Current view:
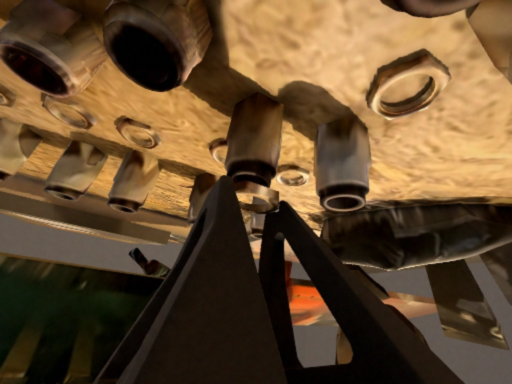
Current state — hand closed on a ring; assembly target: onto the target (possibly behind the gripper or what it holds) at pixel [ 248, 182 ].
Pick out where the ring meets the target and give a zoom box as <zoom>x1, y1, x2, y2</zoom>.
<zoom>200, 130, 310, 240</zoom>
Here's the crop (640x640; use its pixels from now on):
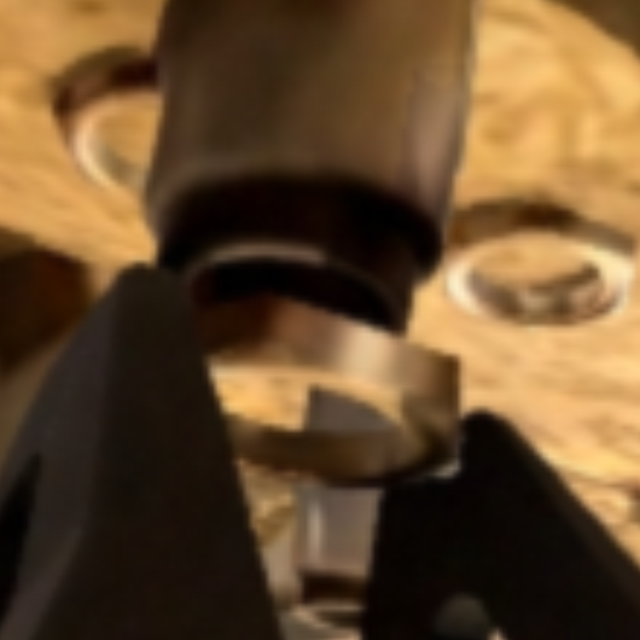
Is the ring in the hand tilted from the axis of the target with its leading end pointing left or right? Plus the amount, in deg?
1° right
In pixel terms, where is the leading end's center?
(298, 384)
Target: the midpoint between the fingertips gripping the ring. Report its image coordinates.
(287, 392)
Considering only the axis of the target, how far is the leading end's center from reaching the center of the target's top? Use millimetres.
6.6 mm
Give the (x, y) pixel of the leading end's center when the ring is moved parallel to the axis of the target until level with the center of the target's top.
(310, 310)
